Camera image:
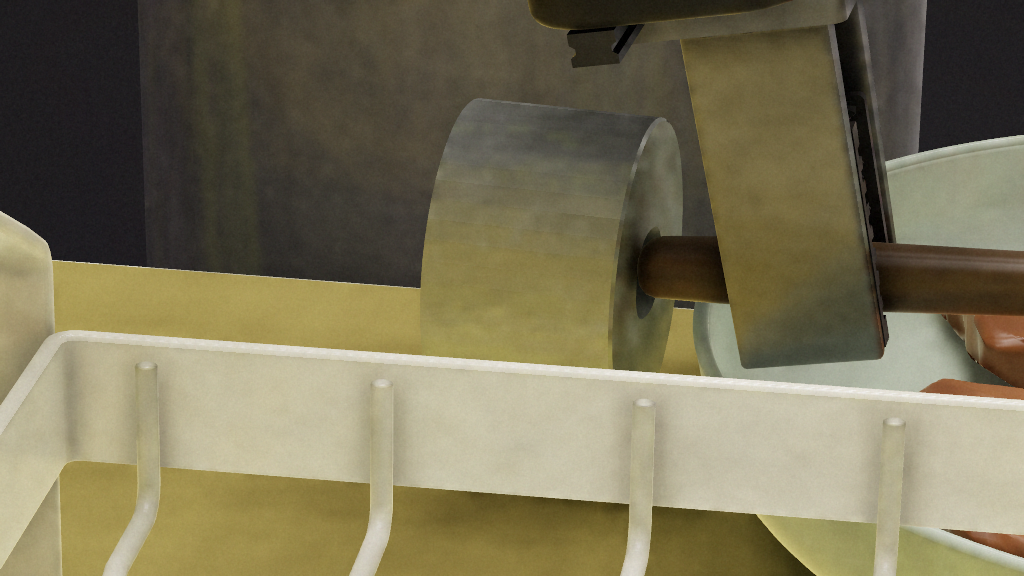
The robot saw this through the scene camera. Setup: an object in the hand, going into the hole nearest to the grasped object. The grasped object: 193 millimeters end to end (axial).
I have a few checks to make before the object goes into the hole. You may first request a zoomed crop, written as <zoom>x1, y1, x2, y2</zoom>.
<zoom>510, 30, 860, 380</zoom>
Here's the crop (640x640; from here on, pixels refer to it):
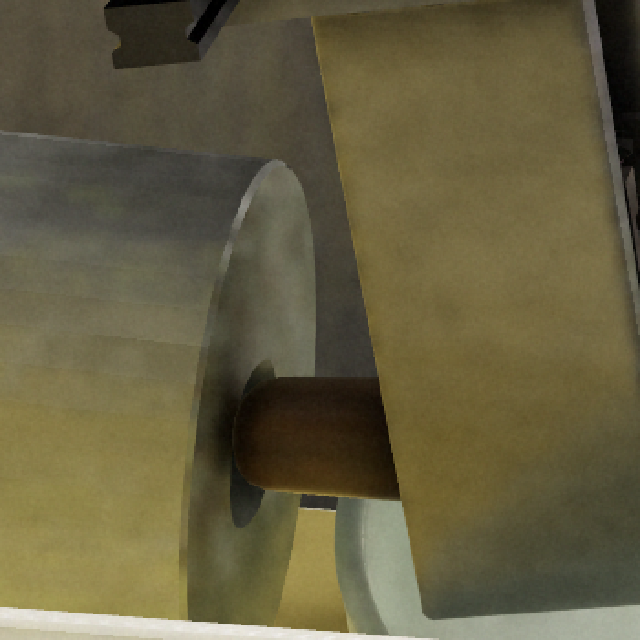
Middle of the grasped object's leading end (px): (239, 432)
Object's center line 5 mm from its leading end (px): (292, 434)
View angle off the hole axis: 78°
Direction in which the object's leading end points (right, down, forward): [-0.97, -0.04, 0.25]
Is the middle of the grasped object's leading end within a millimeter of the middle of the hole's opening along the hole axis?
Yes
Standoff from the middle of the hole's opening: 1 mm
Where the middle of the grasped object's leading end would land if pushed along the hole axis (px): (234, 432)
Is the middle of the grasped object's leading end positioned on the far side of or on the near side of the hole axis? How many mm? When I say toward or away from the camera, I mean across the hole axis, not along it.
Near side, 10 mm
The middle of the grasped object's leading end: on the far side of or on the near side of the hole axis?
Near side
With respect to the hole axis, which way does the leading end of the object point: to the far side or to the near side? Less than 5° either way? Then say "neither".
neither
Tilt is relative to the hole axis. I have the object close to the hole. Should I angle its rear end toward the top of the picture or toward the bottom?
Bottom
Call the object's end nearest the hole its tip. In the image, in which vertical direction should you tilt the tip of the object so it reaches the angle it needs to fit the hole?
Up
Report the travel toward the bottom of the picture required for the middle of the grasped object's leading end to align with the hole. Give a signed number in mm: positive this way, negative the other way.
1
